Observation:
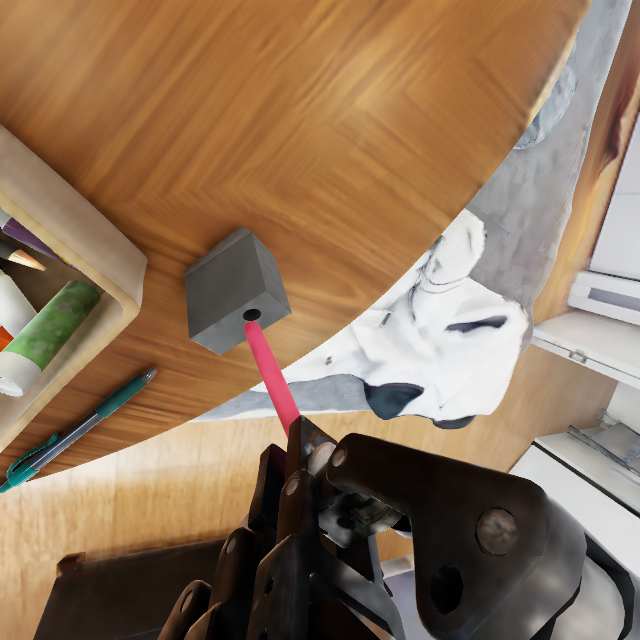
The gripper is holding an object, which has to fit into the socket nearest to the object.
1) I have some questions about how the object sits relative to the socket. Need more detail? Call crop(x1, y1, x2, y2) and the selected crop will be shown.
crop(170, 280, 280, 390)
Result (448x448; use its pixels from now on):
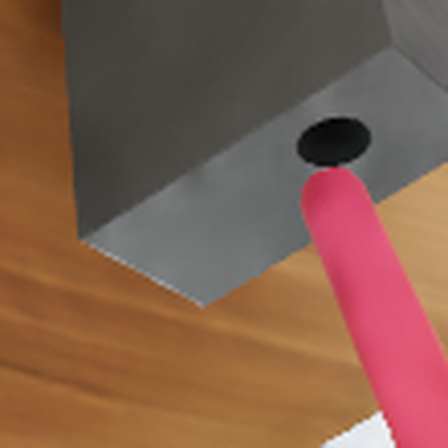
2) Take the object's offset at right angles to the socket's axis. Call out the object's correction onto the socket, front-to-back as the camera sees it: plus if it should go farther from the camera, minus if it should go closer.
+2.4 mm
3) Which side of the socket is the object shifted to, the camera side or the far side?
The camera side, 2.4 mm.
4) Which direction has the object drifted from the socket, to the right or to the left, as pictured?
It has drifted to the left.
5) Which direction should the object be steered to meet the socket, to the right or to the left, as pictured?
It should be steered to the right.
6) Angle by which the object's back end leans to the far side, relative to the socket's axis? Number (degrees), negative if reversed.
-6.6
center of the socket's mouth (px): (334, 142)
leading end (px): (327, 184)
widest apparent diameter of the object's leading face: 60 px
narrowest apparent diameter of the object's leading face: 41 px
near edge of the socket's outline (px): (329, 118)
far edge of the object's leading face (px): (331, 205)
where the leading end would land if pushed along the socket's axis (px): (316, 135)
